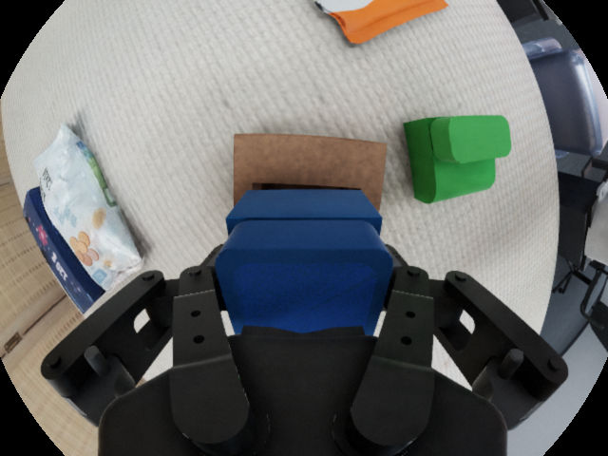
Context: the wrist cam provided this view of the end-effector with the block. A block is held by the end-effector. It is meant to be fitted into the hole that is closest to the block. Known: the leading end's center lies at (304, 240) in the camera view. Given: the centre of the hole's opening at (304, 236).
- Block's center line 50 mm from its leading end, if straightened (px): (306, 289)
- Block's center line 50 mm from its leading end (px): (304, 301)
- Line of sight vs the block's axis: 30°
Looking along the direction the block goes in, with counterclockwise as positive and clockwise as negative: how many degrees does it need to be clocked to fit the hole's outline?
-3°
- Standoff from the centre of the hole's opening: 7 mm
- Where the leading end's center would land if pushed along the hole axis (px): (304, 236)
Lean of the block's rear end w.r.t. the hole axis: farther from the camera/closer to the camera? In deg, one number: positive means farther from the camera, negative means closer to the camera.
7
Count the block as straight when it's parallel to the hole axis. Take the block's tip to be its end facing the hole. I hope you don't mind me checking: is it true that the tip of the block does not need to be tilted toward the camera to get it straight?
Yes
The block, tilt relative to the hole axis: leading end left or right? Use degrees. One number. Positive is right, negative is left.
1
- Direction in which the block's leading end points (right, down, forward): [0.00, -0.44, 0.90]
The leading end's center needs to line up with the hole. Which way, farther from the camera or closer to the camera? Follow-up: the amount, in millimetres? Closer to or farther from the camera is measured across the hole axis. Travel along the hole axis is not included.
0 mm
